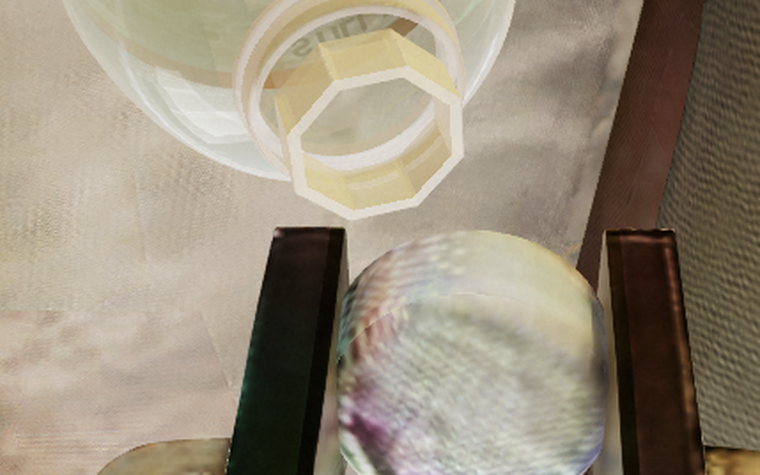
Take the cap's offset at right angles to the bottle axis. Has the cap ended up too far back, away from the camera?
No
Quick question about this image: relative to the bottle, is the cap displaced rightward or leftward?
It's displaced rightward.
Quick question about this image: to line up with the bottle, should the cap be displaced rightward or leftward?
It should be displaced leftward.
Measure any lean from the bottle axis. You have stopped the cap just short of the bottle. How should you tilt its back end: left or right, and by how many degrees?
Right, 14°
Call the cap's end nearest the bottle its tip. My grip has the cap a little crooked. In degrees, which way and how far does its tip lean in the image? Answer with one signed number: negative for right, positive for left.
-14°
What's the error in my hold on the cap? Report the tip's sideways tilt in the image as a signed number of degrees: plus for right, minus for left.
14°
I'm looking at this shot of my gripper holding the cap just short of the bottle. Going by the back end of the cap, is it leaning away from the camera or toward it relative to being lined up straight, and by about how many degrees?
Toward the camera, 14°
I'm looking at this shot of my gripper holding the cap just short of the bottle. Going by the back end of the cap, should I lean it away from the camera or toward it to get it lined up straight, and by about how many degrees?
Away from the camera, 14°
